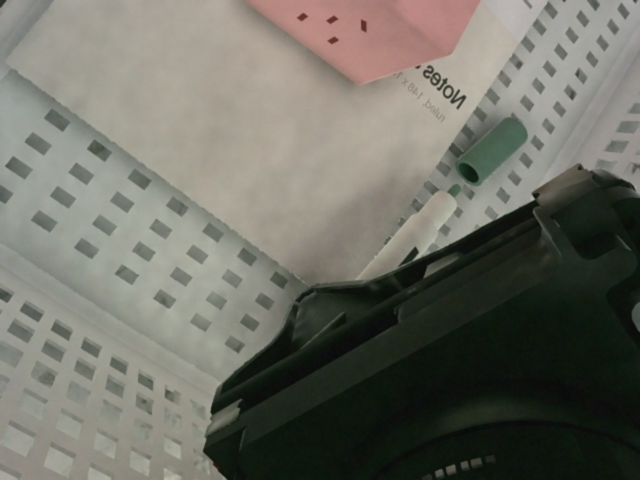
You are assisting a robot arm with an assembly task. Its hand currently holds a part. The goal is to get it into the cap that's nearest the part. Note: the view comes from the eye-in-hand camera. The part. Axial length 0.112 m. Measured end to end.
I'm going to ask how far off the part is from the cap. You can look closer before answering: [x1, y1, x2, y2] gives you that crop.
[370, 100, 530, 260]
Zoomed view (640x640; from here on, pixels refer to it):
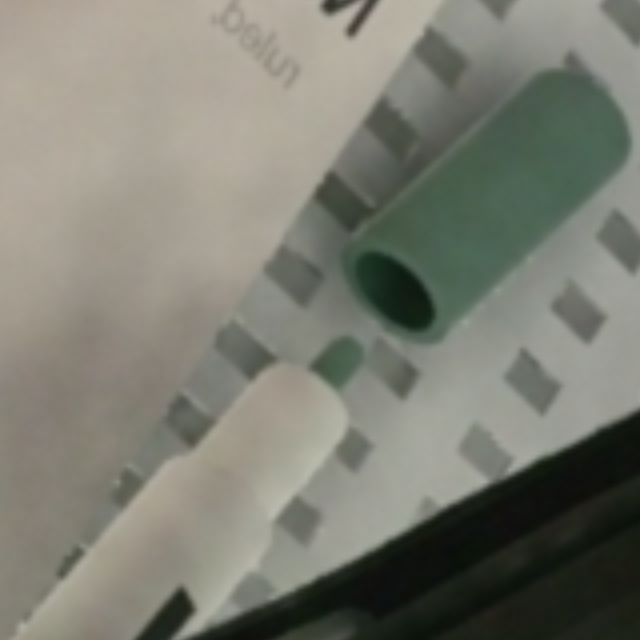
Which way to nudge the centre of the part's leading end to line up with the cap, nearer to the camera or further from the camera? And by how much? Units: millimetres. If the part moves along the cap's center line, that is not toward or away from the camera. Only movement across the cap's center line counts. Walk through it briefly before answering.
Leading end at (353, 344), cap at (394, 291)
Gap along the axis ≈ 11.9 mm
Pushed straight in, it lands at (433, 269)
Its miss has a component of 42.7 px nearer to the camera
Scale that way ≈ 5.29 px/mm
Offset = 42.7 / 5.29 = 8.1 mm
Final answer: Further, 8.1 mm
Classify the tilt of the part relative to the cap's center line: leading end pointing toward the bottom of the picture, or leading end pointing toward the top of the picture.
Up
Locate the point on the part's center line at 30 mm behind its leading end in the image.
(174, 554)
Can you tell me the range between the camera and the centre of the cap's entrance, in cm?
24.7 cm
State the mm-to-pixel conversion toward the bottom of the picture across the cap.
9.9
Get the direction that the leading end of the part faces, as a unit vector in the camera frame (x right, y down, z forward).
[0.64, -0.68, 0.37]
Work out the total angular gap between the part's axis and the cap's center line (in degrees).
8 deg
